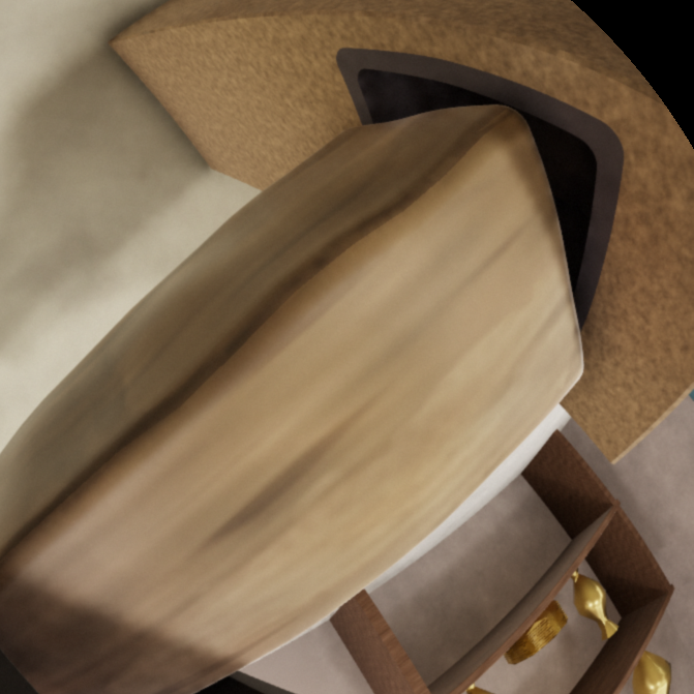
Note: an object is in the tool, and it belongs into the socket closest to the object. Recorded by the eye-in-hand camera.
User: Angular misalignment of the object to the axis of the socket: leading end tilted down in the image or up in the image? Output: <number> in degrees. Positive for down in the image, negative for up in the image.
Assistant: -0.3
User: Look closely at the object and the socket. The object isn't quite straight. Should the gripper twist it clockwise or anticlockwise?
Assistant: clockwise
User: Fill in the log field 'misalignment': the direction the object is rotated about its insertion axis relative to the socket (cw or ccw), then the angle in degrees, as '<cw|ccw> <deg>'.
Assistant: ccw 23.0
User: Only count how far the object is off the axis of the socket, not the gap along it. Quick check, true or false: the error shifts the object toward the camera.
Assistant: True
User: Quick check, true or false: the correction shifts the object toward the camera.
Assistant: False
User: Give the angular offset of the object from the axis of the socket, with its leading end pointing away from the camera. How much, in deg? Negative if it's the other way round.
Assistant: 0.4
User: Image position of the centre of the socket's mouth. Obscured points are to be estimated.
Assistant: (475, 213)
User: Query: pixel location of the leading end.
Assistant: (479, 233)
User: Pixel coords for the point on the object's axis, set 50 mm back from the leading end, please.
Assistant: (198, 486)
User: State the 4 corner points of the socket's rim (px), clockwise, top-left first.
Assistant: (350, 62), (603, 149), (550, 360), (407, 249)
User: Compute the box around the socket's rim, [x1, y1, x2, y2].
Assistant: [350, 62, 603, 360]
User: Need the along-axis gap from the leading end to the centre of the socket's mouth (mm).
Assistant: 3 mm
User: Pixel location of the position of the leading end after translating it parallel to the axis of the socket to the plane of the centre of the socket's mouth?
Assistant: (493, 221)
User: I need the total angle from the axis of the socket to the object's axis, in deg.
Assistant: 0.5°
